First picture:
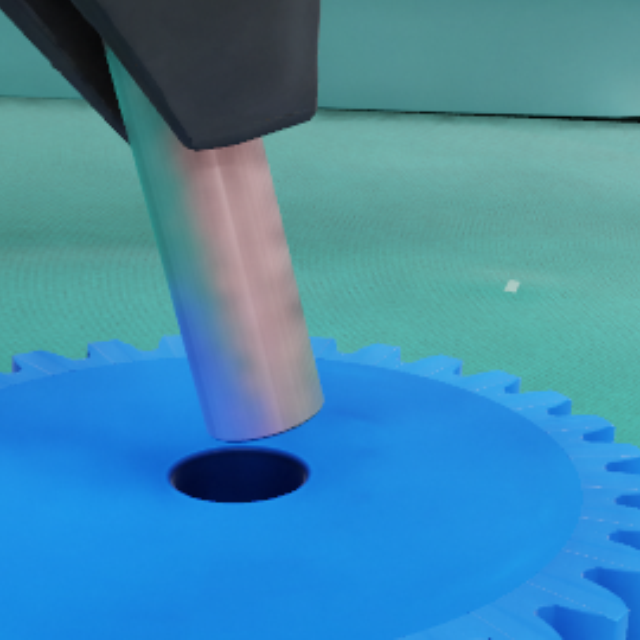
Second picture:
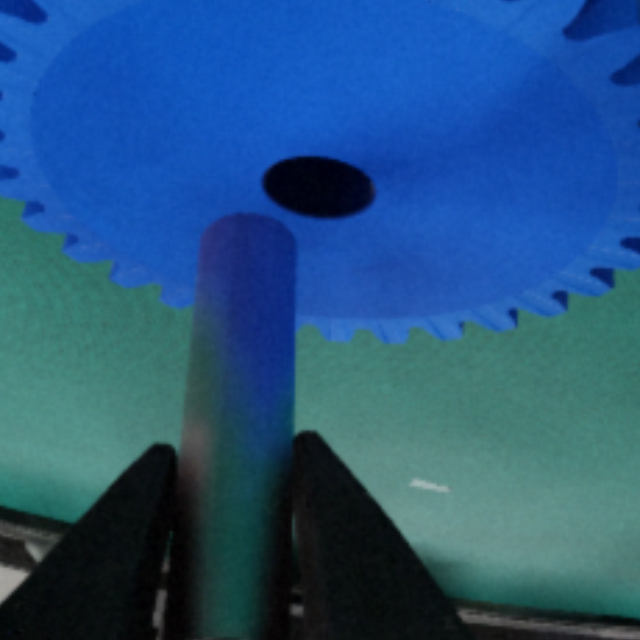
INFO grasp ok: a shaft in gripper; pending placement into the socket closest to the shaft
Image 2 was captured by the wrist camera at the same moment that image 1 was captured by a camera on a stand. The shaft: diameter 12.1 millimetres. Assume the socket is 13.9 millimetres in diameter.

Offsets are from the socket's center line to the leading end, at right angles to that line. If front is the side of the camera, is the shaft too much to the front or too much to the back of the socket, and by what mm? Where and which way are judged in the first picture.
Too much to the front, 7 mm.
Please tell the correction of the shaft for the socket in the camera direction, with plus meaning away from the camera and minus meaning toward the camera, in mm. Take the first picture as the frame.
+7 mm
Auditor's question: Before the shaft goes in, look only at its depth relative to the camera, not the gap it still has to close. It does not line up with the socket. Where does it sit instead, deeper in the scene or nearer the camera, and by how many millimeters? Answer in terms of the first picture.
Nearer the camera, 7 mm
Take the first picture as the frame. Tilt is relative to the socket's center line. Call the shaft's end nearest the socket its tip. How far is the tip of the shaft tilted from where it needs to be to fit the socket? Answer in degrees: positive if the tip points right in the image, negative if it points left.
+15°
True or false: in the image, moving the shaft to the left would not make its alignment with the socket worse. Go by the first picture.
True
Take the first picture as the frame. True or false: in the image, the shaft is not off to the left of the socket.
True
